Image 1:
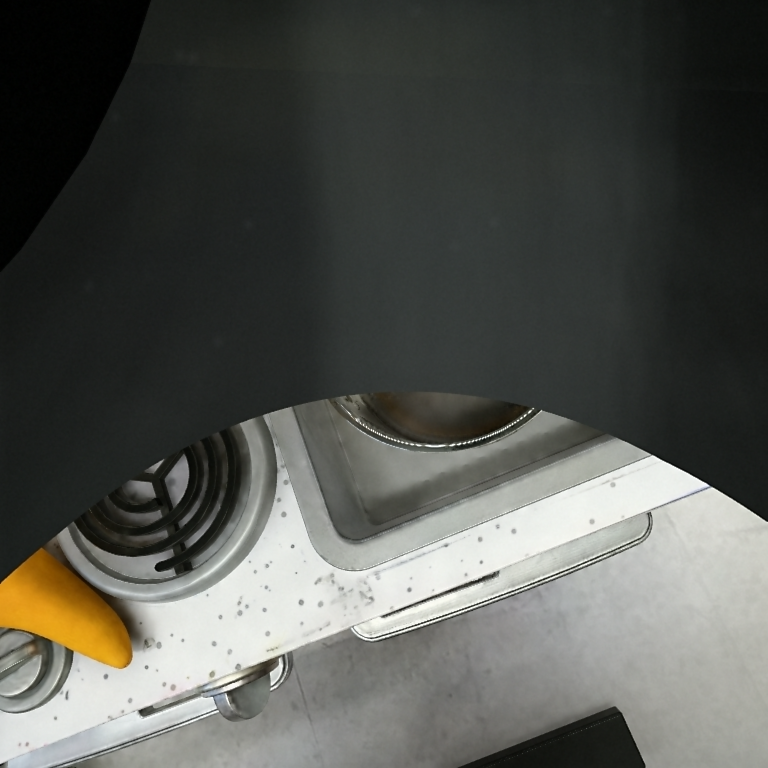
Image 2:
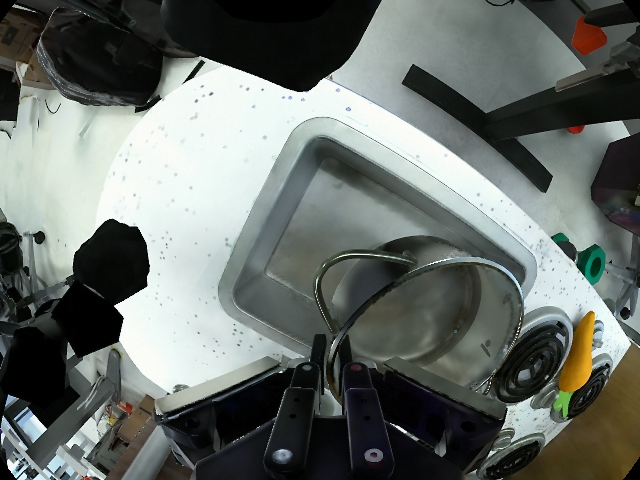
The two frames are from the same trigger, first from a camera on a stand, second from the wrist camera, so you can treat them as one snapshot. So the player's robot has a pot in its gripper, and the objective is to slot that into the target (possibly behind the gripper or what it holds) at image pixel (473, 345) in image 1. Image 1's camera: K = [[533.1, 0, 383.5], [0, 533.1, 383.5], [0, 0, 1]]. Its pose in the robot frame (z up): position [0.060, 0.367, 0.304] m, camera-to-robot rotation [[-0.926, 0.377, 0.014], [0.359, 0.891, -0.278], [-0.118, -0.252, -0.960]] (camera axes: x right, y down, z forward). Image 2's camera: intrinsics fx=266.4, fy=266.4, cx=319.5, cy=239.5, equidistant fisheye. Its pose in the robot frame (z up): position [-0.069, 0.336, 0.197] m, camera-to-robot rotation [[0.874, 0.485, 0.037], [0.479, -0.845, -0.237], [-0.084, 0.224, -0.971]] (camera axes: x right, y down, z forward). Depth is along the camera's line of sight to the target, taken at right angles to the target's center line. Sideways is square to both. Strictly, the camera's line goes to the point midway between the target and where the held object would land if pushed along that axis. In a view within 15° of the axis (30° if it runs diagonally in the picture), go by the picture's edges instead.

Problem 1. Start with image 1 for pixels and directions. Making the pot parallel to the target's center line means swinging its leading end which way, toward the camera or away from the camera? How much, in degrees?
Toward, 2.9 deg
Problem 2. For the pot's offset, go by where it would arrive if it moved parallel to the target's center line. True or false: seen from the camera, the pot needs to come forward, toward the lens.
False
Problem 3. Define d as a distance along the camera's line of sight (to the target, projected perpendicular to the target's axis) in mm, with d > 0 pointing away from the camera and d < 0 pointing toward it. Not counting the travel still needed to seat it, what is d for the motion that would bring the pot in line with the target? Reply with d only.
7
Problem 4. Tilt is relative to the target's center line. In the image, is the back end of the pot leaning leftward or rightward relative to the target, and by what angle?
Leftward, 8.9°
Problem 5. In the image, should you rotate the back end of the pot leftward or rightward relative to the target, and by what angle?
Rightward, 8.9°
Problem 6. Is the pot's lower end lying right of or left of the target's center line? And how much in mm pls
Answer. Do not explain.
Left, 10 mm
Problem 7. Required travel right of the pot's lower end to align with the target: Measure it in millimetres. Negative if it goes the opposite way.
10
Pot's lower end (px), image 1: (456, 347)
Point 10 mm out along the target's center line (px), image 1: (473, 340)
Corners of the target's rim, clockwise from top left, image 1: (255, 303), (589, 166), (725, 394), (340, 549)
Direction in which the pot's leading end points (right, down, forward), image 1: [0.27, 0.21, 0.94]
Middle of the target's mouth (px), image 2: (389, 292)
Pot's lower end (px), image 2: (405, 305)
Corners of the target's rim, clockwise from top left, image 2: (312, 129), (530, 272), (431, 397), (227, 302)
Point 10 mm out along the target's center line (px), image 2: (392, 298)
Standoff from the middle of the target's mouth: 14 mm
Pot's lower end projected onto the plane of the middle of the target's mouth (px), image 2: (402, 297)
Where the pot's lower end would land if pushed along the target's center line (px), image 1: (455, 355)
